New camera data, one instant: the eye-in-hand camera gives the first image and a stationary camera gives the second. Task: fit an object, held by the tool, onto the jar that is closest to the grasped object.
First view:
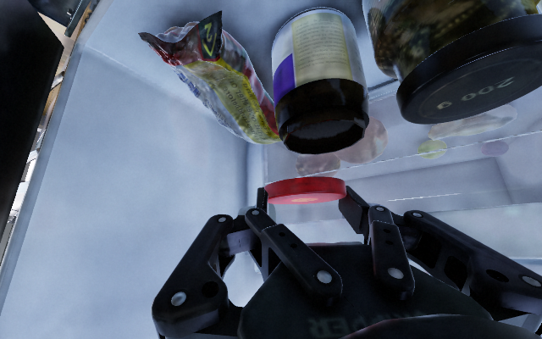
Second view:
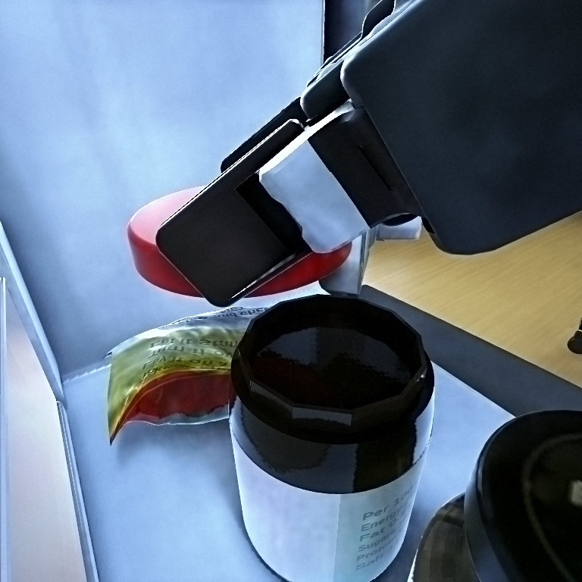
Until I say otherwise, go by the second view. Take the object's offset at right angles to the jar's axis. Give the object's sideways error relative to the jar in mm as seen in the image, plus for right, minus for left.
-26 mm
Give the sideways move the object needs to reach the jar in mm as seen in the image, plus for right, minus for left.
+26 mm
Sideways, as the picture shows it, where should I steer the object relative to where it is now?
Further right
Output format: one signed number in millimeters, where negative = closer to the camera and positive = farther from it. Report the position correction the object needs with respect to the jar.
-13
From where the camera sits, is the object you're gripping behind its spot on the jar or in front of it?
Behind
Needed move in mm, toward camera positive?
13 mm
